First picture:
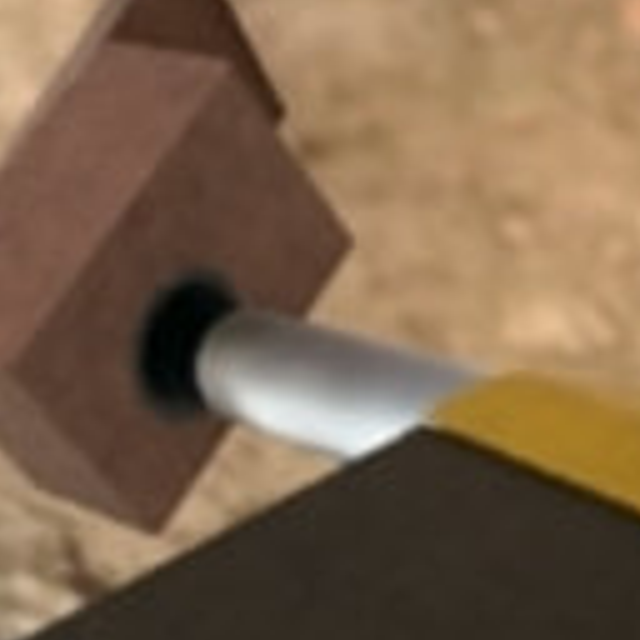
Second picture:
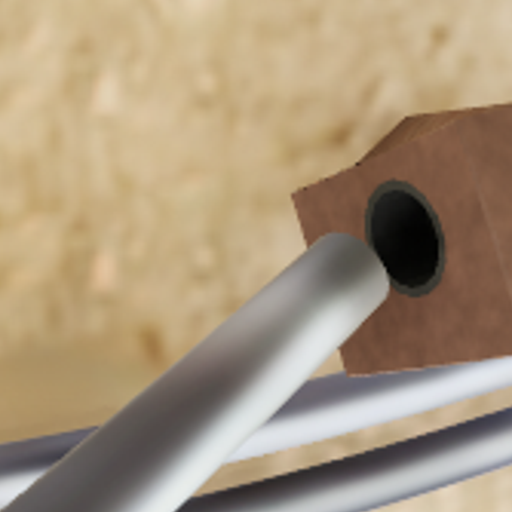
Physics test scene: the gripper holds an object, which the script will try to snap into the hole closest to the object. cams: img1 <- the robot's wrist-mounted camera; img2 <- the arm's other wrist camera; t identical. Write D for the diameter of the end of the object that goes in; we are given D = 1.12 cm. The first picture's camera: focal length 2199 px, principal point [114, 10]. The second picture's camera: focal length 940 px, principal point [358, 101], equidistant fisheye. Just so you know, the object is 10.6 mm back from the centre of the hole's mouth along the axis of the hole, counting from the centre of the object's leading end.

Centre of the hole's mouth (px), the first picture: [190, 345]
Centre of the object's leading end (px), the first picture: [248, 365]
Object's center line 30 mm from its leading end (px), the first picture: [394, 412]
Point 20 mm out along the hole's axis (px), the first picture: [332, 389]
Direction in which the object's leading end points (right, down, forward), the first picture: [-0.36, 0.01, 0.93]
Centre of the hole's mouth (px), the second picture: [403, 239]
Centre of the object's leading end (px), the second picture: [350, 271]
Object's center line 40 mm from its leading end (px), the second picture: [133, 472]
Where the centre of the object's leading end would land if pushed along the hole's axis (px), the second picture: [412, 250]
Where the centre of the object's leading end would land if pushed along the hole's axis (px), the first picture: [176, 342]
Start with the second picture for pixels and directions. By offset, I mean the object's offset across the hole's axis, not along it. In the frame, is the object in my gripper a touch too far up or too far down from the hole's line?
down
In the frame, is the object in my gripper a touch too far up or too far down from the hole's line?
down
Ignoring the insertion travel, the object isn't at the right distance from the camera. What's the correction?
Move it farther from the camera.
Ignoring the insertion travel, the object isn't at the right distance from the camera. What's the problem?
It's too close to the camera.
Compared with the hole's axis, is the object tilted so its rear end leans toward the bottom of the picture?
Yes
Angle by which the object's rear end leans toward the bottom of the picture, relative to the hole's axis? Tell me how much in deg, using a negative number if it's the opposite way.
19
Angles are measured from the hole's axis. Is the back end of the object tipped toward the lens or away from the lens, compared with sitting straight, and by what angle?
Toward the lens, 9°
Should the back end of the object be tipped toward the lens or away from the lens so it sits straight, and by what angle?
Away from the lens, 9°
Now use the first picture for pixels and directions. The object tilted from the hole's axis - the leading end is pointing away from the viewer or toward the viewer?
Away
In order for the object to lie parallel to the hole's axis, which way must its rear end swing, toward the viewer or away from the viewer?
Away
